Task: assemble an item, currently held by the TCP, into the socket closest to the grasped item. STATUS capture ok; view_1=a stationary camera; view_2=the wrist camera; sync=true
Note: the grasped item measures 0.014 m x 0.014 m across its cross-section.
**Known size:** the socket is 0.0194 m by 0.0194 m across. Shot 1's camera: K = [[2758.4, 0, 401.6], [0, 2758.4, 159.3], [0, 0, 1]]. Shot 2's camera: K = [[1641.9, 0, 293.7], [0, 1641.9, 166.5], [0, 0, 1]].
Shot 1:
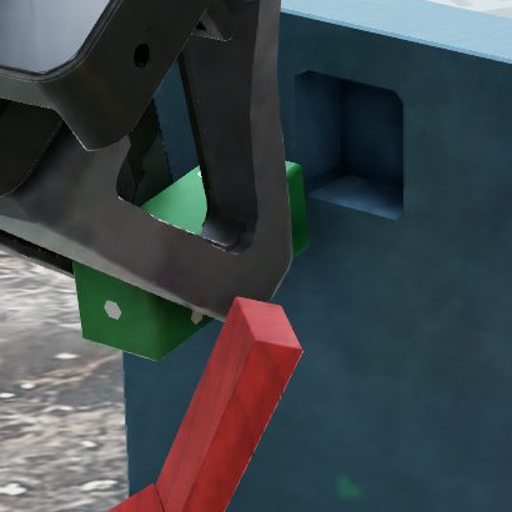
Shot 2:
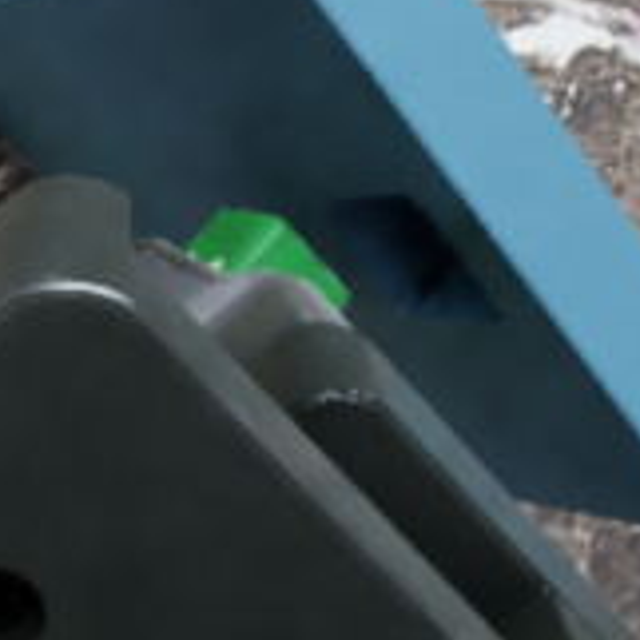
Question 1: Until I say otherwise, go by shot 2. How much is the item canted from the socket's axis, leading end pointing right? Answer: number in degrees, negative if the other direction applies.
0
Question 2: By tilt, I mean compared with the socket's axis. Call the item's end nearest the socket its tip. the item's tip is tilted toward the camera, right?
yes
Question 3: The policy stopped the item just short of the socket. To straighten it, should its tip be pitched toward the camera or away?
Its tip should be pitched away from the camera.
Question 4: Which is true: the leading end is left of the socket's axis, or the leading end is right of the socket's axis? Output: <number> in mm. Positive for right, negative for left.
-11
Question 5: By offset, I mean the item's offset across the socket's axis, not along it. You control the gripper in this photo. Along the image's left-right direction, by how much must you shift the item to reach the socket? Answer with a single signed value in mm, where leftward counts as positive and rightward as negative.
-11 mm
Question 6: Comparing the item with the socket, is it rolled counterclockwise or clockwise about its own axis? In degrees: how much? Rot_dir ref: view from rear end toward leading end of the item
1° clockwise
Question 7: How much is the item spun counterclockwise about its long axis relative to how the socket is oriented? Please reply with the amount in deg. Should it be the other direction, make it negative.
-1
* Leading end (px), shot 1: (269,195)
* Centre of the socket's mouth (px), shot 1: (348,144)
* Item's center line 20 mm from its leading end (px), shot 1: (185,256)
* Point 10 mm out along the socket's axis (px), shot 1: (304,164)
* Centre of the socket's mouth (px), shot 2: (408,259)
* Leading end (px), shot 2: (289,248)
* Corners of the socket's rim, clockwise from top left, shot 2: (312,199), (412,194), (509,322), (404,317)
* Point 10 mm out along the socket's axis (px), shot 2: (356,322)
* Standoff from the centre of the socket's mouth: 7 mm
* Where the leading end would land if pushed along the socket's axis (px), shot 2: (327,205)
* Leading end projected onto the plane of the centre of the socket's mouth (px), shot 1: (301,180)
